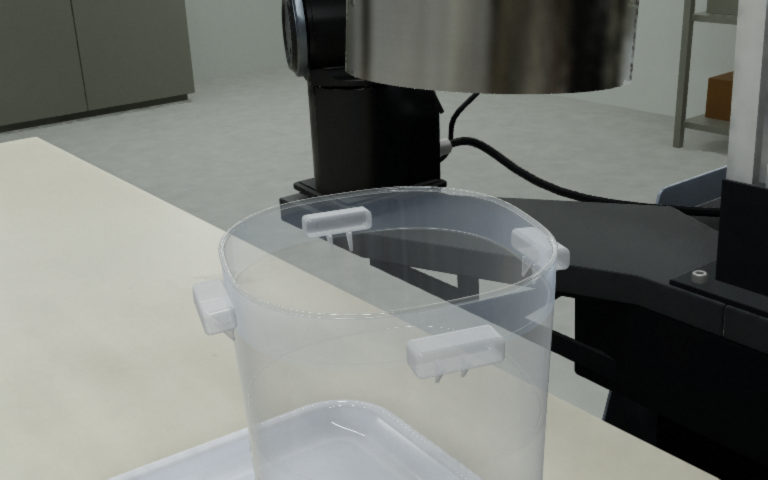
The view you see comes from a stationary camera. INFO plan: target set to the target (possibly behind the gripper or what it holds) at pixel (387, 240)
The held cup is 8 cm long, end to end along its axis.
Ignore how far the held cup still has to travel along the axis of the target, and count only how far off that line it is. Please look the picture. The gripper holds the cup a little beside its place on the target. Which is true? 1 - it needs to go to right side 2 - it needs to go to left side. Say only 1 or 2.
2

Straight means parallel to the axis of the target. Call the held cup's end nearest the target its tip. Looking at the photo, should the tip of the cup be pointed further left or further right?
It should be pointed further right.

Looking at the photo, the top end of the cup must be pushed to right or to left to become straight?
left

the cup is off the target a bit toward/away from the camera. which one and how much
away, 27 mm

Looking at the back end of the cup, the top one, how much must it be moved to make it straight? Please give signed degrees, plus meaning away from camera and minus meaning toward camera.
-3°
